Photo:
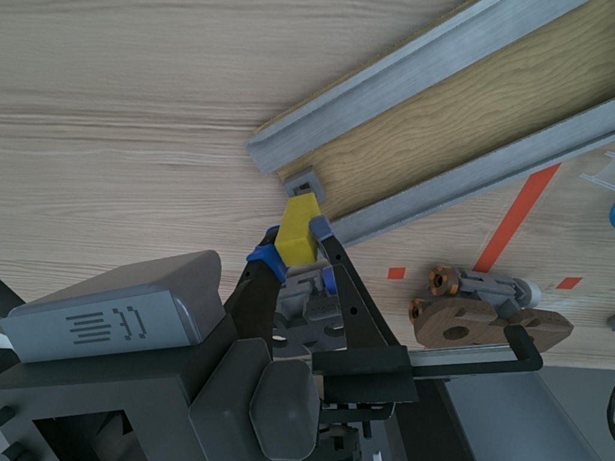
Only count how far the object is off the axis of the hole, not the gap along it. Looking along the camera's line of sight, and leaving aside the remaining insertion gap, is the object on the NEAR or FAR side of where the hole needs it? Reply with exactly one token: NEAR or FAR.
NEAR
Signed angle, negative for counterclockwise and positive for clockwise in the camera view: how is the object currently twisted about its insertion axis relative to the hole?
10°
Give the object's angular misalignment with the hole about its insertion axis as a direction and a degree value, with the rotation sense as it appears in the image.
clockwise 10 deg
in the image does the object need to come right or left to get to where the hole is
left
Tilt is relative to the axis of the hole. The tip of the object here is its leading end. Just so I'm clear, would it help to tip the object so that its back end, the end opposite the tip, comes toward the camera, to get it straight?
Yes
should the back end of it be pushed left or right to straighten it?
right
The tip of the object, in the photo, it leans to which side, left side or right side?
right
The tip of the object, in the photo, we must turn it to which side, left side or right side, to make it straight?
left
